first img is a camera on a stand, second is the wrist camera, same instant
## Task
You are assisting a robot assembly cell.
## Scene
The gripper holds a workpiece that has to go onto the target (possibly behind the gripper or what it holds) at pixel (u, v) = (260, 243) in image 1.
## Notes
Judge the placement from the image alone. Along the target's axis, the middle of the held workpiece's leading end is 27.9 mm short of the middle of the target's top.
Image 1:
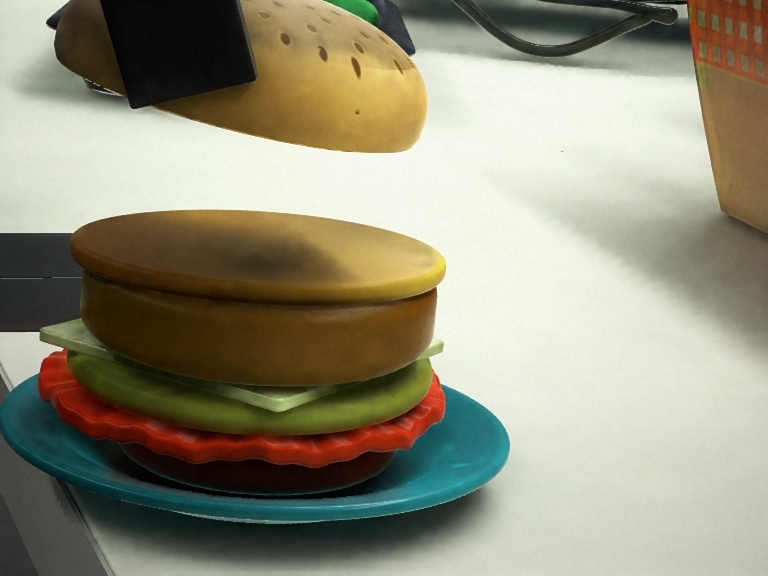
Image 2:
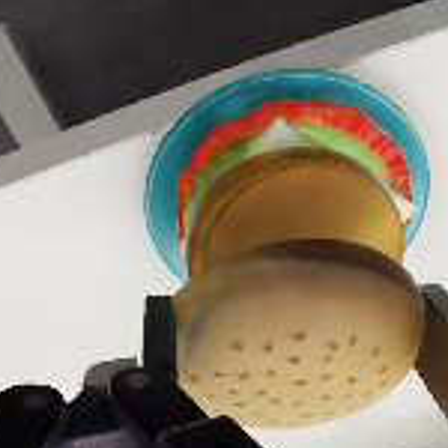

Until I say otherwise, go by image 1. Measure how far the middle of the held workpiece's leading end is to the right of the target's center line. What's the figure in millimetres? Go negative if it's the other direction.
-6.1
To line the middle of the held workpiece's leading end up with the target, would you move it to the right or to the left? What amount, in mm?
right, 6.1 mm
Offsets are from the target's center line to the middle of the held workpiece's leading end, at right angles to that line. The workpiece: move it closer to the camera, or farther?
Farther
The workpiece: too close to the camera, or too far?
Too close
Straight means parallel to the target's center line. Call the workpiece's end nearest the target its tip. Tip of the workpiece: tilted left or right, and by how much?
Left by 10°
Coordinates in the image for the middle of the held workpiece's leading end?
(236, 101)
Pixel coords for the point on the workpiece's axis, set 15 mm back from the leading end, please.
(256, 21)
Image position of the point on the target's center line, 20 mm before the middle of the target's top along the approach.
(267, 139)
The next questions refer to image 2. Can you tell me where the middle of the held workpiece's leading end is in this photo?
(291, 324)
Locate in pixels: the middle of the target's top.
(300, 270)
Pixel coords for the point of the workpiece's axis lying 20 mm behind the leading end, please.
(301, 391)
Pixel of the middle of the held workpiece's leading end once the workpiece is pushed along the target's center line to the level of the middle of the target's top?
(277, 256)
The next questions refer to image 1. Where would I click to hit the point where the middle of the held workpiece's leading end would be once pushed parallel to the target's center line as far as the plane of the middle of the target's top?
(227, 249)
